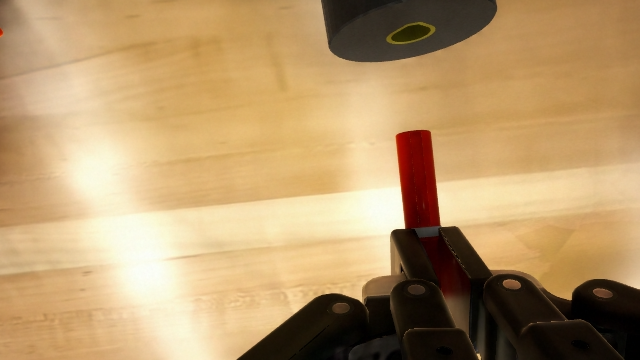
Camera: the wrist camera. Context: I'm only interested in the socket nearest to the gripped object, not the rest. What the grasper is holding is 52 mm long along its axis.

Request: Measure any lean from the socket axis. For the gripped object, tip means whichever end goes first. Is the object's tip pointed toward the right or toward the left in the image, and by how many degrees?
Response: Toward the right, 4°
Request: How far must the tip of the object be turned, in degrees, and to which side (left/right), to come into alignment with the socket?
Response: 4 degrees, left
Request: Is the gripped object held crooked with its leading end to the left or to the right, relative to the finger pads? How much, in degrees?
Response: 2° left
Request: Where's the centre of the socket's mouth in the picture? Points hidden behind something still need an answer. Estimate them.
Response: (411, 33)
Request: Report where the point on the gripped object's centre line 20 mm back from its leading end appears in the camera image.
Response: (419, 194)
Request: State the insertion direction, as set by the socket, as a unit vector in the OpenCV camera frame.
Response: [-0.16, -0.98, 0.09]
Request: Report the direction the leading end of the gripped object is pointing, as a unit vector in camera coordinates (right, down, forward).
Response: [-0.09, -0.99, 0.09]
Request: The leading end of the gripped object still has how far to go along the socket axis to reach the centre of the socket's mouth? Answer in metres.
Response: 0.0322 m
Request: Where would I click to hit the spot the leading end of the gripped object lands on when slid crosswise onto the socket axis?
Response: (428, 129)
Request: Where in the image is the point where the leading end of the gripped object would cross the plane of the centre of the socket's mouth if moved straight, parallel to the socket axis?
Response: (396, 37)
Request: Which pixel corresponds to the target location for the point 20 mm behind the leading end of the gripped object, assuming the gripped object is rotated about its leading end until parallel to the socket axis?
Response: (424, 194)
